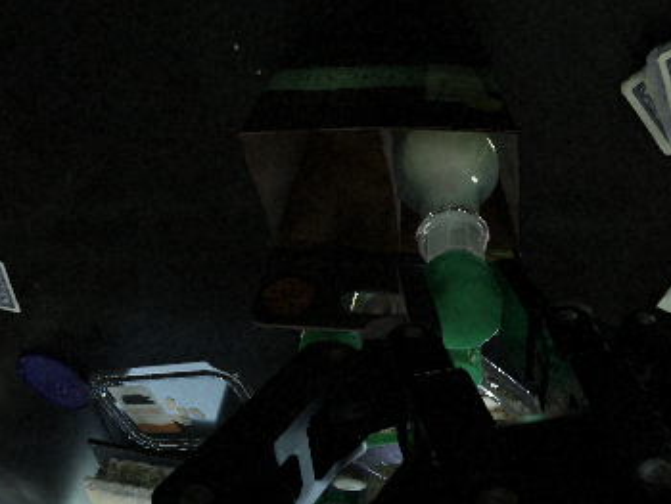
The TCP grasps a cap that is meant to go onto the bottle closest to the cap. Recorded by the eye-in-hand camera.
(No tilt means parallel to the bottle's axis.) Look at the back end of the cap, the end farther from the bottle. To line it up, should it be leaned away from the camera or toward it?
Away
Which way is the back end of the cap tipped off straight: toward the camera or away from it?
The back end is tipped toward the camera.
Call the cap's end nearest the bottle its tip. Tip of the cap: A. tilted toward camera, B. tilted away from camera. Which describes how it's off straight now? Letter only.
B
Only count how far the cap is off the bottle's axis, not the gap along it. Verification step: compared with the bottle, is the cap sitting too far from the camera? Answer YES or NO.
NO
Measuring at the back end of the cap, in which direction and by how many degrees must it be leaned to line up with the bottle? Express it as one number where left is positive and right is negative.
+7°
